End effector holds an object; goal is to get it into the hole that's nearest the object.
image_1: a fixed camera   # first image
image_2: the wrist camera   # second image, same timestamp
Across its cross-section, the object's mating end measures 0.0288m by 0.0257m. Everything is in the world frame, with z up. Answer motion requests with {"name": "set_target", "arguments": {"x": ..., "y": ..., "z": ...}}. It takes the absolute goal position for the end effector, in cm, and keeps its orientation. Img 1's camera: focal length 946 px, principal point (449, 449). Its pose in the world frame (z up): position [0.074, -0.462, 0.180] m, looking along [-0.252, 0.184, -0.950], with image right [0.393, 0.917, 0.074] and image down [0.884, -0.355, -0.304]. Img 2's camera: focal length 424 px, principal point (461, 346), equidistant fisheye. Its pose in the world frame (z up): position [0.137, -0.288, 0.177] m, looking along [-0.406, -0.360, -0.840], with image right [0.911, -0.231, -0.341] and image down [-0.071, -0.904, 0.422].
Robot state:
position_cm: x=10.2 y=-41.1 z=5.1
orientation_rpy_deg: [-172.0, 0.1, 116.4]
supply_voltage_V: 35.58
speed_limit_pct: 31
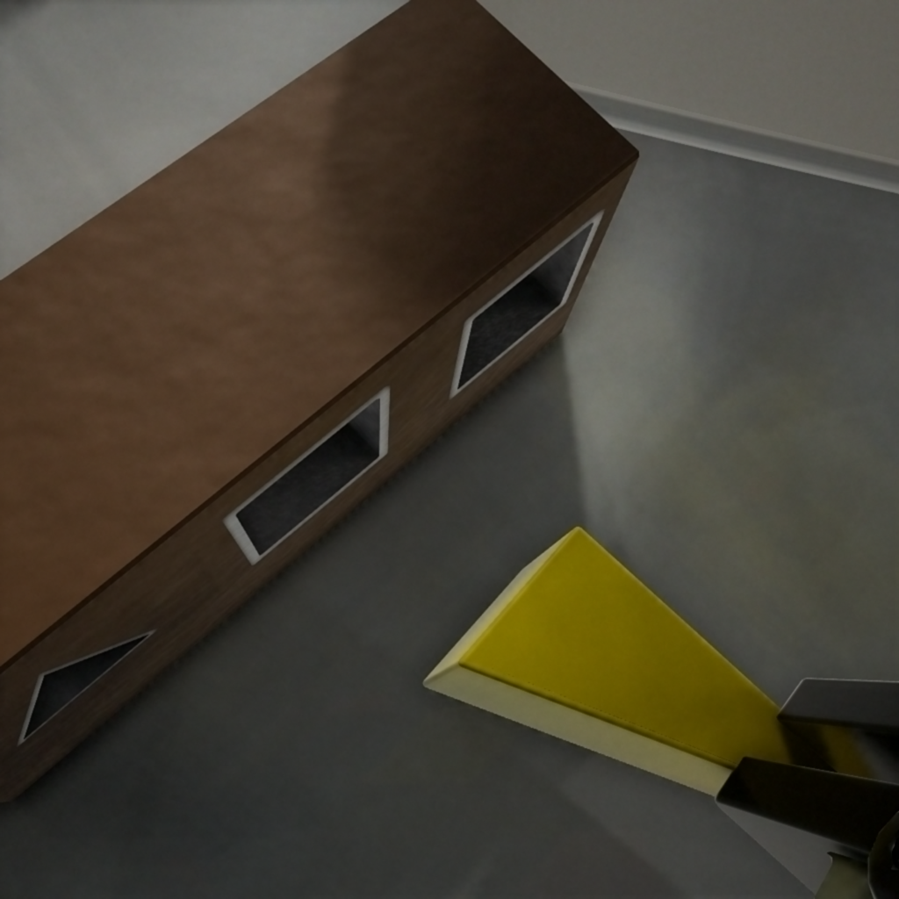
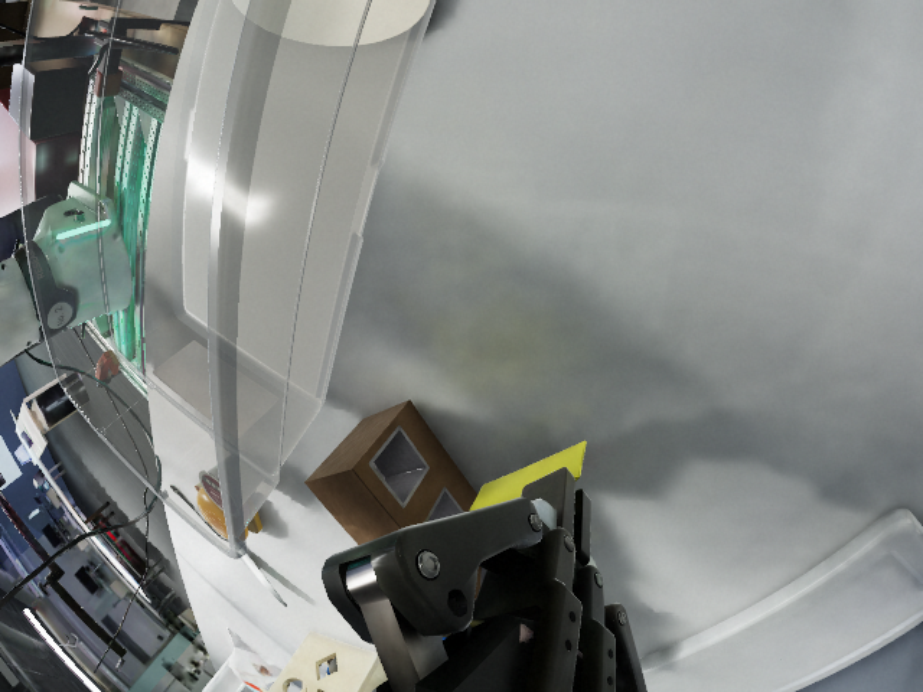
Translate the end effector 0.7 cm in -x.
{"name": "set_target", "arguments": {"x": 9.5, "y": -41.1, "z": 5.1}}
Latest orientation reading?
[-172.0, 0.1, 116.4]
